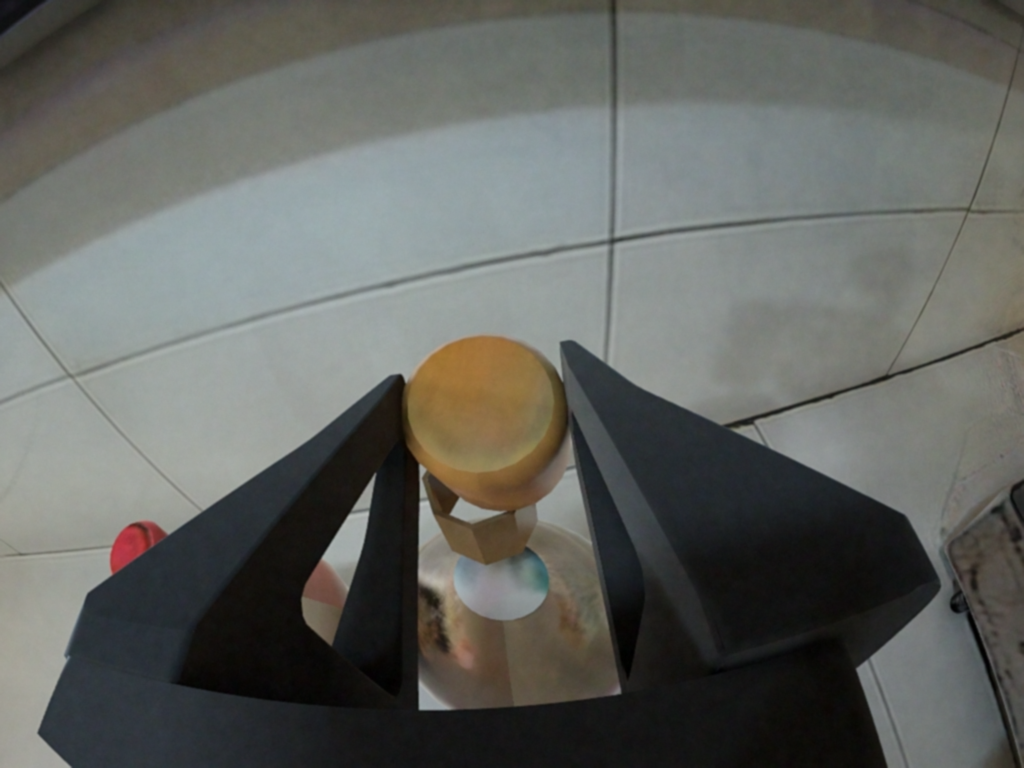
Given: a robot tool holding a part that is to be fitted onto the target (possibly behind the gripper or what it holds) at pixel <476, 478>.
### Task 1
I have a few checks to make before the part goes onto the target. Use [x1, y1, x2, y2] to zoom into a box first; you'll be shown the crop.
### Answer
[330, 330, 660, 660]
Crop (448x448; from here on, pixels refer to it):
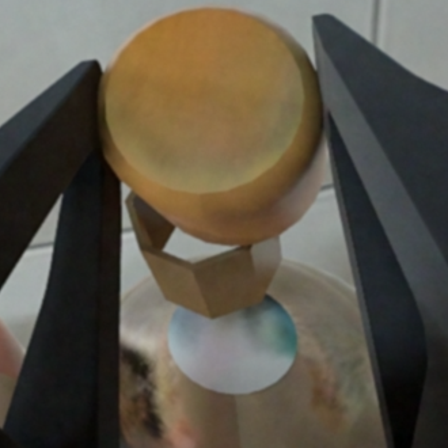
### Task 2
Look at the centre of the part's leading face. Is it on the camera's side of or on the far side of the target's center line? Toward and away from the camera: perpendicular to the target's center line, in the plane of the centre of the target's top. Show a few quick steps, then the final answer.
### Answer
Leading end at (233, 155), target at (198, 201)
Gap along the axis ≈ 7.6 mm
Pushed straight on, it lands at (237, 177)
Its miss has a component of 13.6 px away from the camera
Scale that way ≈ 4.49 px/mm
Offset = 13.6 / 4.49 = 3.0 mm
Answer: far side
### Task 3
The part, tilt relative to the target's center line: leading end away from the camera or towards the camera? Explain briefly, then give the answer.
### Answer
Leading end at (233, 155)
20 mm back along its center line: (220, 116)
If it were straight, that would be at (219, 84)
The difference has a component of 27.9 px towards the camera
At about 4.98 px/mm, that's 27.9 / 4.98 = 5.6 mm
Its back end leans asin(5.6 / 20) = 16° that way, so its leading end points away from the camera
Answer: away
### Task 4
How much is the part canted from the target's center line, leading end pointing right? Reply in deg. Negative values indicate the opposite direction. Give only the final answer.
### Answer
3
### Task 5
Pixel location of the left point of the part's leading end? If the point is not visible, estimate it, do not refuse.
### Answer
(142, 178)
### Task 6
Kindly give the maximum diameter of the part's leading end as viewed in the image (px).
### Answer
185 px
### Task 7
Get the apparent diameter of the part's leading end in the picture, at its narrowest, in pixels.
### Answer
174 px
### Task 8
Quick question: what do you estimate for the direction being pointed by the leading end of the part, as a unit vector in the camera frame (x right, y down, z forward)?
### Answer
[0.08, 0.41, 0.91]
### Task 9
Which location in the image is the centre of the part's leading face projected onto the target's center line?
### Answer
(191, 179)
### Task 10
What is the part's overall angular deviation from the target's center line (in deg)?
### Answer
17°
